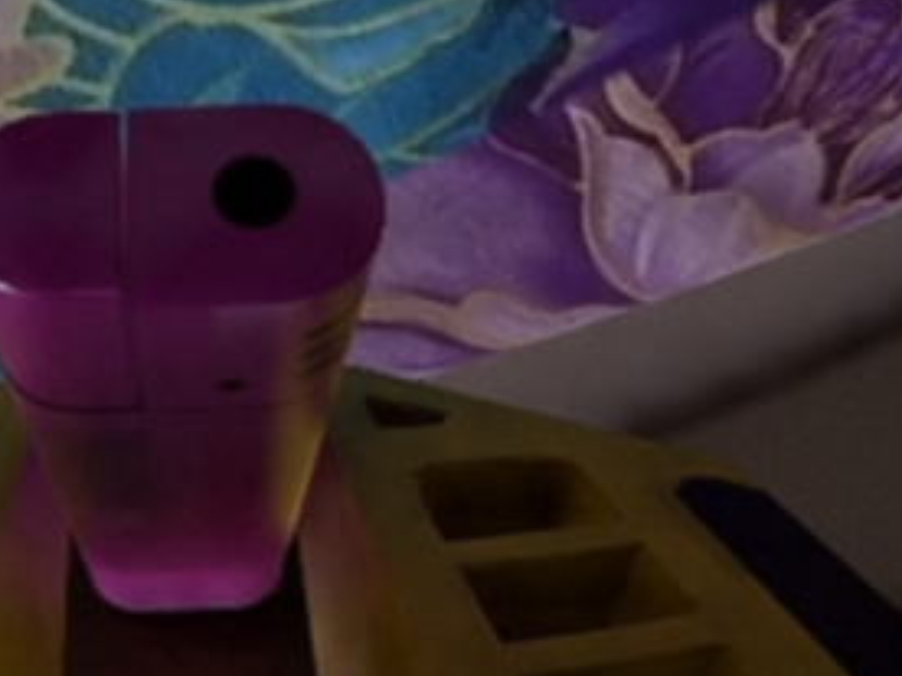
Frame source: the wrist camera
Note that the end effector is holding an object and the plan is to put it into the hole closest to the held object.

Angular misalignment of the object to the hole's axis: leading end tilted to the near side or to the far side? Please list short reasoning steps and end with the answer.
Leading end at (185, 563)
50 mm back along its center line: (176, 414)
If it were straight, that would be at (174, 247)
The difference has a component of 150.4 px to the near side
At about 11.0 px/mm, that's 150.4 / 11.0 = 13.7 mm
Its back end leans asin(13.7 / 50) = 16° that way, so its leading end points to the far side
Final answer: Far side
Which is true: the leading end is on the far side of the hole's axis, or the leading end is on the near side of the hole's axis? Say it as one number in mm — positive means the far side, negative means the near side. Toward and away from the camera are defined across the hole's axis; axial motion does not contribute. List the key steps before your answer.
Leading end at (185, 563), hole at (186, 573)
Gap along the axis ≈ 3.0 mm
Pushed straight in, it lands at (186, 576)
Its miss has a component of 2.9 px to the near side
Scale that way ≈ 8.04 px/mm
Offset = 2.9 / 8.04 = 0.4 mm
Final answer: -0.4
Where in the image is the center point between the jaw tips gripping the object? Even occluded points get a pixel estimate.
(178, 423)
